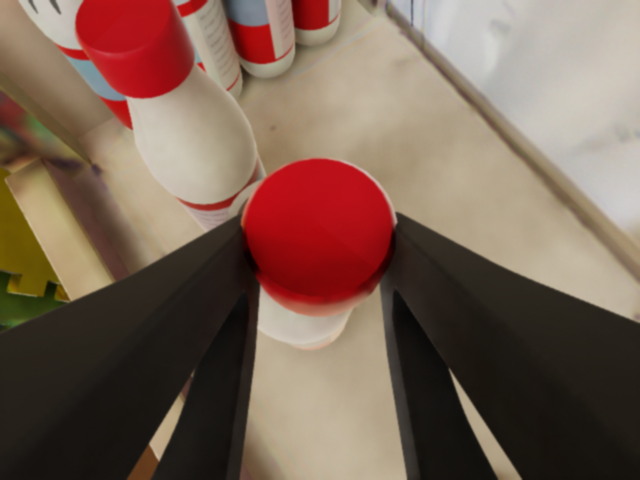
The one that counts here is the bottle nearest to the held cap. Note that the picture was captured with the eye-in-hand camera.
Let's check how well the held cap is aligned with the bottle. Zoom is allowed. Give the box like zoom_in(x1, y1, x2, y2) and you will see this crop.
zoom_in(160, 130, 490, 460)
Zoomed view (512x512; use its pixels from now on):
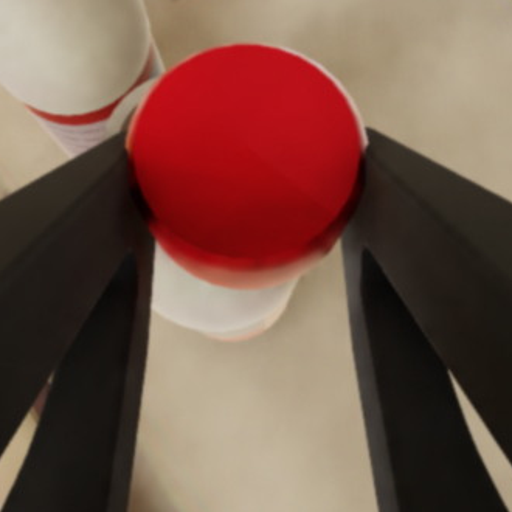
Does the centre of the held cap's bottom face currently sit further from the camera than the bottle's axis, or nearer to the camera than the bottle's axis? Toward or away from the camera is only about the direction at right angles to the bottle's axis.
Nearer
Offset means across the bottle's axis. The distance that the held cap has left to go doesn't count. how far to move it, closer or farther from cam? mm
farther, 7.9 mm
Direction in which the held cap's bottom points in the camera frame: [0.00, 0.29, 0.96]
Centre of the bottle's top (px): [182, 146]
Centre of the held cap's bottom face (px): [247, 184]
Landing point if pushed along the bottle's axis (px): [247, 191]
